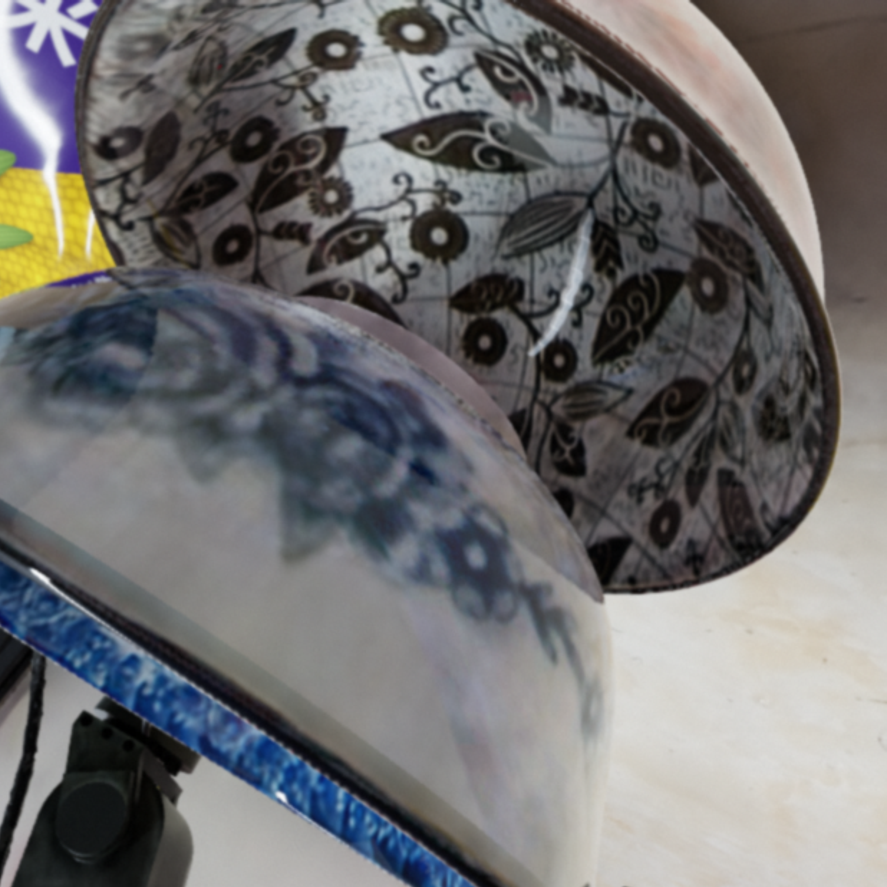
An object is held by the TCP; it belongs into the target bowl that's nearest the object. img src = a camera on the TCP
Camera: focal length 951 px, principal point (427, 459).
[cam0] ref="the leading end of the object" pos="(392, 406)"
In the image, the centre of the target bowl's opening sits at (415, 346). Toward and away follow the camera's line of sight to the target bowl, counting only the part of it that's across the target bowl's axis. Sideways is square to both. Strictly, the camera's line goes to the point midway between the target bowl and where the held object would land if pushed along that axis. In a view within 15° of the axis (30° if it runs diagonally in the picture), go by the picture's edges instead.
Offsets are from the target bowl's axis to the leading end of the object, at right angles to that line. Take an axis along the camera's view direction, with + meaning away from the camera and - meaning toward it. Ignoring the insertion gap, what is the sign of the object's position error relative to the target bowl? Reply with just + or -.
+
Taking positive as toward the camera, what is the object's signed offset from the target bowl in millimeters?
-11 mm
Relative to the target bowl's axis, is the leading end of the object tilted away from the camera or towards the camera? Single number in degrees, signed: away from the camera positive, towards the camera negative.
-6
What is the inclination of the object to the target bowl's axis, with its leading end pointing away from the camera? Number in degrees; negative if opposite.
-6
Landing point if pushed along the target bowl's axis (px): (405, 387)
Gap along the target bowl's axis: 4 mm
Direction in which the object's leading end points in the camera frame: [0.50, -0.77, 0.40]
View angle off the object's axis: 65°
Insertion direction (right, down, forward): [0.47, -0.73, 0.49]
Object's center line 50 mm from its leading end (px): (197, 686)
